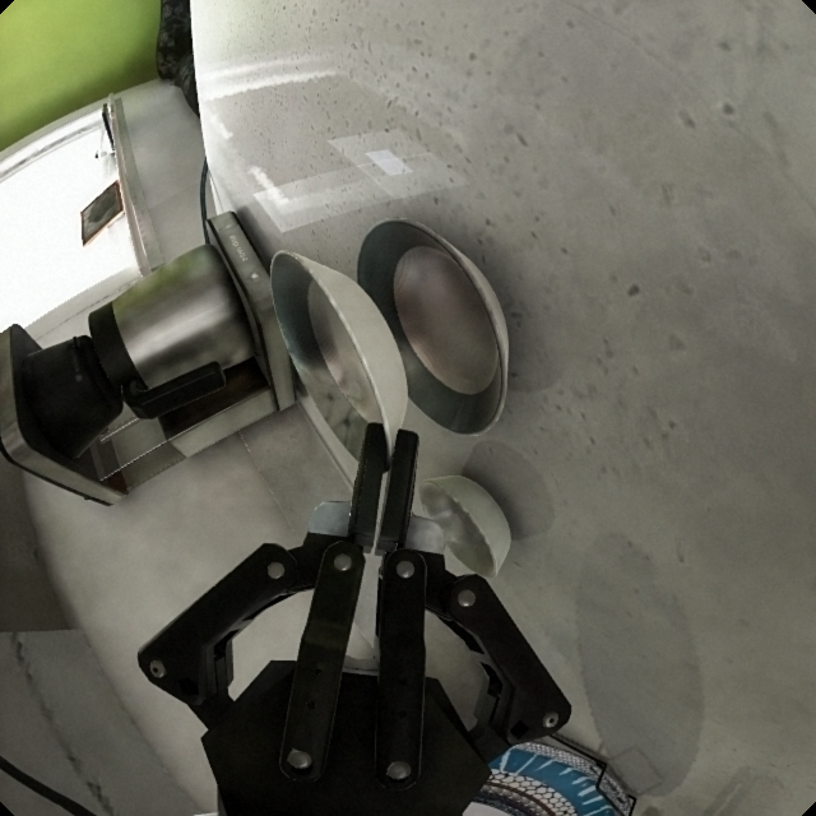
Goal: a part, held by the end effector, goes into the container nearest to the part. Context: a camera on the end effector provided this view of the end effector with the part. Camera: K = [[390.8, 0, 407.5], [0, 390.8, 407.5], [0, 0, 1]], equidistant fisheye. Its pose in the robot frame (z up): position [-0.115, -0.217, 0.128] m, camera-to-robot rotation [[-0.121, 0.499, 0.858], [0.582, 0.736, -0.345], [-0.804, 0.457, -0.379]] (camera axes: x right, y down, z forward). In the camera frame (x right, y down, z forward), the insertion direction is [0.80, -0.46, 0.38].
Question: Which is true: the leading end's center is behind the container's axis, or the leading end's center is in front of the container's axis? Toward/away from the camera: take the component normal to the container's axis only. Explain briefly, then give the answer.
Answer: Leading end at [366, 345], container at [418, 333]
Gap along the axis ≈ 18.5 mm
Pushed straight in, it lands at [405, 327]
Its miss has a component of 9.0 px away from the viewer
Scale that way ≈ 1.2 px/mm
Offset = 9.0 / 1.2 = 7.5 mm
So: Behind

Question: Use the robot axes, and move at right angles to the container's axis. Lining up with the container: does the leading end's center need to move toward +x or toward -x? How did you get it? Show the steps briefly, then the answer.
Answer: Move toward the bottom of the picture ≈ 4.0 mm, along [0.54, 0.84, 0.00]
Move away from the viewer ≈ -7.5 mm, along [0.84, -0.54, 0.00]
x: 4.0 × 0.54 + -7.5 × 0.84 = -4.1 mm
So: -x

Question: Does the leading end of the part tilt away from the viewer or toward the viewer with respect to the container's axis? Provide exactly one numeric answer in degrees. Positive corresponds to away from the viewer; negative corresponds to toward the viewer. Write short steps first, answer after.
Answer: Leading end at [366, 345]
20 mm back along its center line: [320, 367]
If it were straight, that would be at [320, 368]
The difference has a component of 0.0 px toward the viewer
At about 0.65 px/mm, that's 0.0 / 0.65 = 0.0 mm
Its tail end leans asin(0.0 / 20) = 0° that way
So: 0

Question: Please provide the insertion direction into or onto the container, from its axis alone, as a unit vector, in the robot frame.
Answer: [0.00, 0.00, -1.00]

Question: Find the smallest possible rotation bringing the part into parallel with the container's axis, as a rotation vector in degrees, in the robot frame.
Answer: [0, 0, 0]

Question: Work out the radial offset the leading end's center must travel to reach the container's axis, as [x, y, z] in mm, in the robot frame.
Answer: [-4.2, 7.5, 0.0]

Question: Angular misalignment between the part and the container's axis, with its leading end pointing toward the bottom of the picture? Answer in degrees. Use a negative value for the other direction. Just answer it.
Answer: 0

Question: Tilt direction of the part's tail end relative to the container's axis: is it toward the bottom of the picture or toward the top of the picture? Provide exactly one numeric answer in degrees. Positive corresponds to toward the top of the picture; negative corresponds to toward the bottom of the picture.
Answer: 0

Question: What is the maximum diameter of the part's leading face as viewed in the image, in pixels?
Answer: 149 px

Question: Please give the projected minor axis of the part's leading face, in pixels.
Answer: 55 px

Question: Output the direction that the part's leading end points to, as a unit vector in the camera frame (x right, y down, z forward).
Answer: [0.81, -0.45, 0.38]

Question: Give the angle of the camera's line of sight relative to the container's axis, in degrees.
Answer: 61 deg
